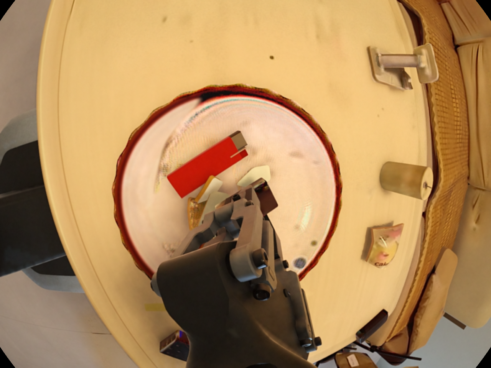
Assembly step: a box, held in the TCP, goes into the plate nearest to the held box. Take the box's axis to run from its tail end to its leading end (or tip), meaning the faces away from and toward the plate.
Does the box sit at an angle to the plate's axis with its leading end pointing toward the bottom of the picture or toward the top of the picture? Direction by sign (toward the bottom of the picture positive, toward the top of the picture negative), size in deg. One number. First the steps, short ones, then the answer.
Leading end at (246, 204)
10 mm back along its center line: (248, 208)
If it were straight, that would be at (249, 207)
The difference has a component of 0.6 px toward the bottom of the picture
At about 1.15 px/mm, that's 0.6 / 1.15 = 0.5 mm
Its tail end leans asin(0.5 / 10) = 3° that way, so its leading end points toward the top of the picture
Answer: -3

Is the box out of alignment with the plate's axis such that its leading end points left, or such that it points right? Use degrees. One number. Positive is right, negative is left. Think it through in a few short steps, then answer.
Leading end at (246, 204)
10 mm back along its center line: (248, 208)
If it were straight, that would be at (249, 207)
The difference has a component of 1.2 px left
At about 1.17 px/mm, that's 1.2 / 1.17 = 1.0 mm
Its tail end leans asin(1.0 / 10) = 6° that way, so its leading end points right
Answer: +6

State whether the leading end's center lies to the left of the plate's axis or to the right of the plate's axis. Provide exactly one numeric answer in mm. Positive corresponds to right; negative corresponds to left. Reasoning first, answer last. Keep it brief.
Leading end at (246, 204), plate at (243, 213)
Gap along the axis ≈ 3.9 mm
Pushed straight in, it lands at (245, 203)
Its miss has a component of 2.1 px right
Scale that way ≈ 1.09 px/mm
Offset = 2.1 / 1.09 = 1.9 mm
Answer: +1.9

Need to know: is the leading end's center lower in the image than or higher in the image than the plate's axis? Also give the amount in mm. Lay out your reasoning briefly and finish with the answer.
Leading end at (246, 204), plate at (243, 213)
Gap along the axis ≈ 3.9 mm
Pushed straight in, it lands at (245, 203)
Its miss has a component of 9.8 px toward the top of the picture
Scale that way ≈ 1.07 px/mm
Offset = 9.8 / 1.07 = 9.2 mm
Answer: 9.2 mm higher

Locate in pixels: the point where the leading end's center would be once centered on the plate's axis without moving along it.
(244, 214)
